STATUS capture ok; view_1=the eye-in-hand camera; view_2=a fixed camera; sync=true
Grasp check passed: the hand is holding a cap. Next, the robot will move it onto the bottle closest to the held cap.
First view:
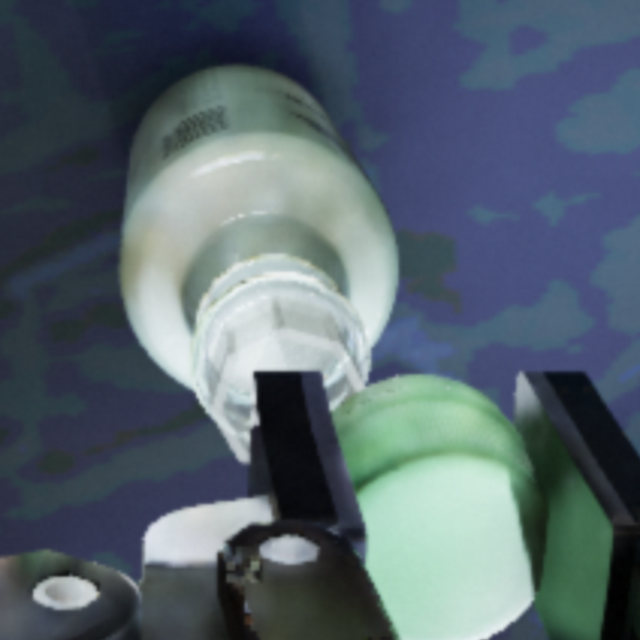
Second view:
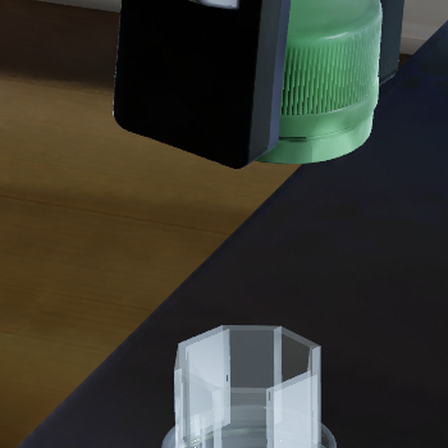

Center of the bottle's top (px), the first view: (289, 403)
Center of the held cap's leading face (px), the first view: (411, 475)
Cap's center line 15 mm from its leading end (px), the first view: (433, 539)
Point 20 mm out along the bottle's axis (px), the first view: (302, 459)
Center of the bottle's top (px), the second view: (247, 358)
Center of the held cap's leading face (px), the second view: (278, 122)
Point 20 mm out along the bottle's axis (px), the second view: (245, 225)
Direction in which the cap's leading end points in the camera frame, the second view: [-0.02, 0.86, 0.51]
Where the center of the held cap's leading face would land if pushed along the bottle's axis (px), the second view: (279, 321)
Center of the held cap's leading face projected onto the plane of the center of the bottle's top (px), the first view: (377, 387)

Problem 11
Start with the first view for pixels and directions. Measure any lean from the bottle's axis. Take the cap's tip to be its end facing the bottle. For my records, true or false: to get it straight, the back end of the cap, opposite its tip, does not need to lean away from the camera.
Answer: True

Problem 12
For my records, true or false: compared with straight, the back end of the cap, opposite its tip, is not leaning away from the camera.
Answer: False

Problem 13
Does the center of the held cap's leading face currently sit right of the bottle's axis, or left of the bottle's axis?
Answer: Right

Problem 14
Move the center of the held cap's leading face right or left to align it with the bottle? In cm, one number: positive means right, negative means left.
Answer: -1.15

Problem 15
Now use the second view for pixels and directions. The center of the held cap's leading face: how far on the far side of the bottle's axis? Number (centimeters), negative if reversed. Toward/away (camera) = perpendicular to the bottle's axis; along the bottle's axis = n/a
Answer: 1.08

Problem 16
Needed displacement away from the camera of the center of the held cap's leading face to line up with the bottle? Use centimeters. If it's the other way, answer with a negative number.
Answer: -1.08
